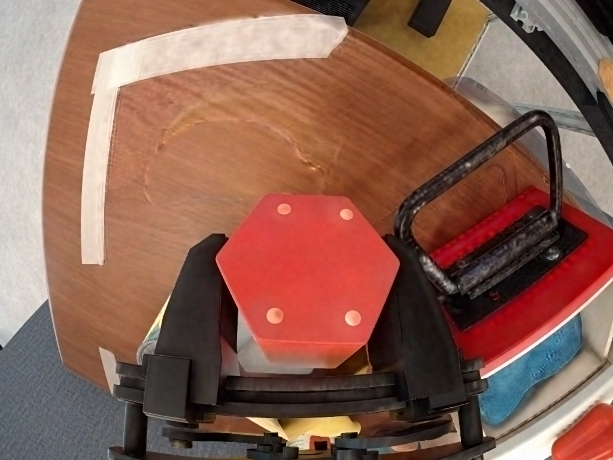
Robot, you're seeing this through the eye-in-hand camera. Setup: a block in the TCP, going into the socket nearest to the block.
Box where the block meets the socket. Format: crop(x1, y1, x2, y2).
crop(170, 190, 440, 460)
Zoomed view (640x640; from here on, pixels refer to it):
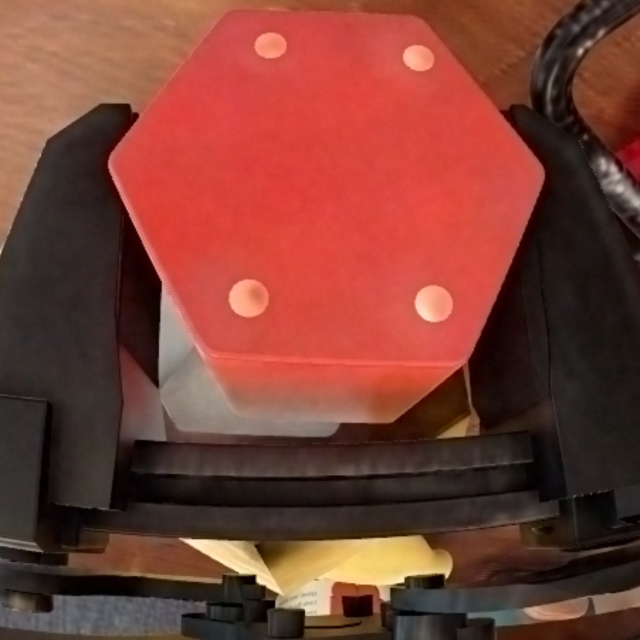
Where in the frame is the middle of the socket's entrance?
(257, 324)
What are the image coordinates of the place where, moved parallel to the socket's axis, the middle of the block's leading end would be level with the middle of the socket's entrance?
(316, 326)
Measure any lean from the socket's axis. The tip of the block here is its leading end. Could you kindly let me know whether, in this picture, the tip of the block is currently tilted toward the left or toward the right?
The tip is tilted toward the left.
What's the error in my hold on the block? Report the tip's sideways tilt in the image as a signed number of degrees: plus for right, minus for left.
-3°
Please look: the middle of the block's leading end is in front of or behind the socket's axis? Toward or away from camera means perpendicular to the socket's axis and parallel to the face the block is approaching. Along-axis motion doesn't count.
In front
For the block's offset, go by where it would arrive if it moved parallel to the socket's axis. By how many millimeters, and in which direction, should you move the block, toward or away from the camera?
2.0 mm away from the camera
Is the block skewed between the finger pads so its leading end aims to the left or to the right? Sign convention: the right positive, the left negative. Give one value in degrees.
0
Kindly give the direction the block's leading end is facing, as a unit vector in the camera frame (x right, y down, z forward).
[-0.06, 0.56, 0.83]
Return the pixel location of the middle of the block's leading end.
(313, 295)
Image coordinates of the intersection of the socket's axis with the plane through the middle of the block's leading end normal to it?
(250, 293)
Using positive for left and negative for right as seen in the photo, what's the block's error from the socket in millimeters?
-8.8 mm
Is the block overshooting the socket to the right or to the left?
right
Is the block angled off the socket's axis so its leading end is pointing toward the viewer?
No
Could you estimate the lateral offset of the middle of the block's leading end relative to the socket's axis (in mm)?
9.1
